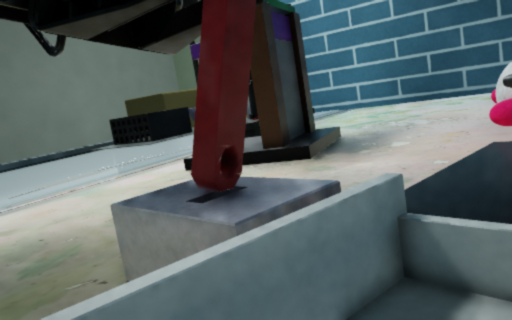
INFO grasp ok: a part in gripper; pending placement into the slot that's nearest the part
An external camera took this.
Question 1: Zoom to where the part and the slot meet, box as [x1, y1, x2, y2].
[20, 0, 320, 300]
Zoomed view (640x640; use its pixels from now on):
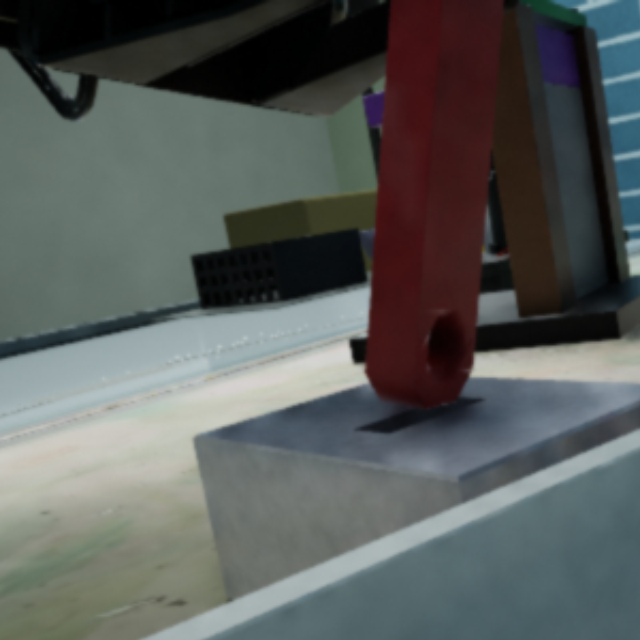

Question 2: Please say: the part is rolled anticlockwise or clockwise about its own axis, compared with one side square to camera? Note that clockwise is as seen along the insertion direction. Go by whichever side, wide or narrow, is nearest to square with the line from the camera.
Clockwise

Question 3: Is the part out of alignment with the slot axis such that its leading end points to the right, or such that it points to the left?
Left

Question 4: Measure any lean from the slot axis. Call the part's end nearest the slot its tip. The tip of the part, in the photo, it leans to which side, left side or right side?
left

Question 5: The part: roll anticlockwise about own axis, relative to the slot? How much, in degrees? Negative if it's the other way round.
20

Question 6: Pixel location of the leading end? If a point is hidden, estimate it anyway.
(418, 401)

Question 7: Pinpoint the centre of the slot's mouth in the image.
(421, 414)

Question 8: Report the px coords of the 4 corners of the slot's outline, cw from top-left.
(352, 429), (449, 396), (486, 399), (388, 433)

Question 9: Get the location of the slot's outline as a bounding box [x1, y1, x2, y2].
[352, 396, 486, 433]

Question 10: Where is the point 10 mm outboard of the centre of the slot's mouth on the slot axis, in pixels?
(410, 354)

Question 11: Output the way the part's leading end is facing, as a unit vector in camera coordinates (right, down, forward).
[-0.09, 0.99, 0.12]

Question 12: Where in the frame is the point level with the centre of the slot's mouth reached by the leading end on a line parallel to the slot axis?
(421, 413)
